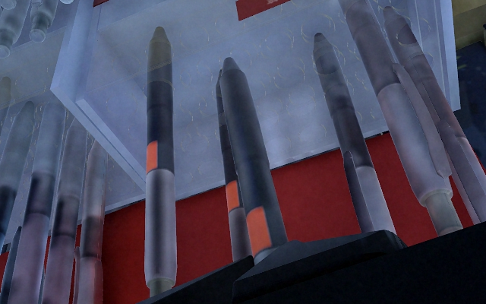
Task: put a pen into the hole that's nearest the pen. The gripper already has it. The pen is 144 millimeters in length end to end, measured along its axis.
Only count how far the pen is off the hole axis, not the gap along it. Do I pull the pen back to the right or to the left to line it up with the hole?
right
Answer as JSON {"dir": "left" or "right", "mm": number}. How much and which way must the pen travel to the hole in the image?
{"dir": "right", "mm": 2.6}
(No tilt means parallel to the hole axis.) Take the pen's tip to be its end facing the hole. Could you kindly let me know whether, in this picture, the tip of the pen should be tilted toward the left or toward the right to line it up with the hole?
The tip should be tilted toward the right.
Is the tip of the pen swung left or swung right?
It's swung left.
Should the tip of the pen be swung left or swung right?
It should be swung right.
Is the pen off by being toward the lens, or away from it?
Toward the lens, 4.5 mm.
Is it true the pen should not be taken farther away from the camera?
No
